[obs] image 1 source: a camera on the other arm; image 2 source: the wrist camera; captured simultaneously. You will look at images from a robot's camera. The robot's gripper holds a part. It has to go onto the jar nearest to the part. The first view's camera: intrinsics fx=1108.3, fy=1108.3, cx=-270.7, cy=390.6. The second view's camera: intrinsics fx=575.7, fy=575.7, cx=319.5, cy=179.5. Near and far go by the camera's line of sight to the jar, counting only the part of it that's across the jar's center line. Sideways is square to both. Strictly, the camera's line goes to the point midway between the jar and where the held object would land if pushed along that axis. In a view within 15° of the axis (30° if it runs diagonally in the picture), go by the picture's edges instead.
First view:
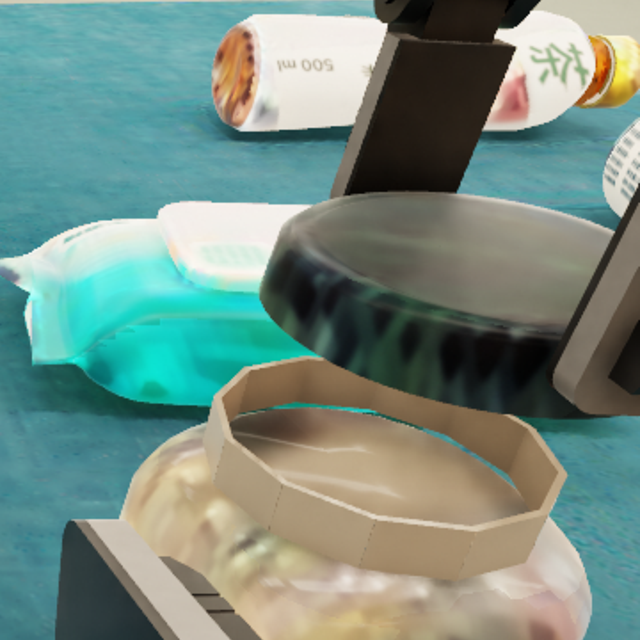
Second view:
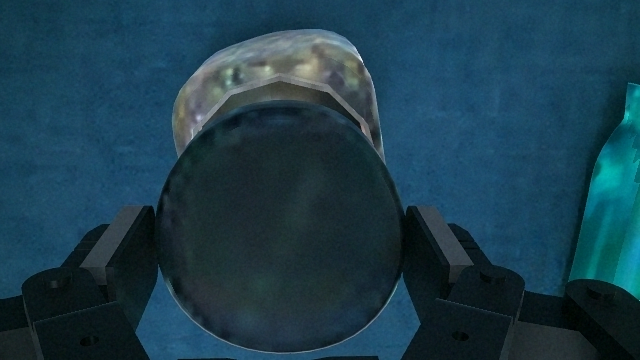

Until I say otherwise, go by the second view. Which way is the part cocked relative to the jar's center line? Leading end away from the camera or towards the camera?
Towards

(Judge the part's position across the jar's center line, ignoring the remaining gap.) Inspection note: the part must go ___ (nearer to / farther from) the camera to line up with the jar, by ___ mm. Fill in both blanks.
Nearer to, 6.7 mm

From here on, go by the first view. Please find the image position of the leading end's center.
(453, 323)

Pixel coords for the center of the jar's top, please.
(381, 433)

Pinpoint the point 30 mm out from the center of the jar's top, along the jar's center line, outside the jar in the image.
(429, 295)

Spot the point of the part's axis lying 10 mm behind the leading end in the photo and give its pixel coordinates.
(473, 275)

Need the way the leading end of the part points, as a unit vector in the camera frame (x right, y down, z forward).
[-0.02, 0.85, 0.52]

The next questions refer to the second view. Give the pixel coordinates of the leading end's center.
(284, 221)

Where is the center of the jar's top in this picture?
(283, 175)

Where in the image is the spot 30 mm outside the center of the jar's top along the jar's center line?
(282, 204)

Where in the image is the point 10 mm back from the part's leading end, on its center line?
(284, 235)

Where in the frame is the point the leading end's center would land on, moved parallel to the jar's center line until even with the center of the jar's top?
(284, 196)

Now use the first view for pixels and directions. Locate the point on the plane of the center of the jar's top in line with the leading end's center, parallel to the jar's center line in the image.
(414, 431)
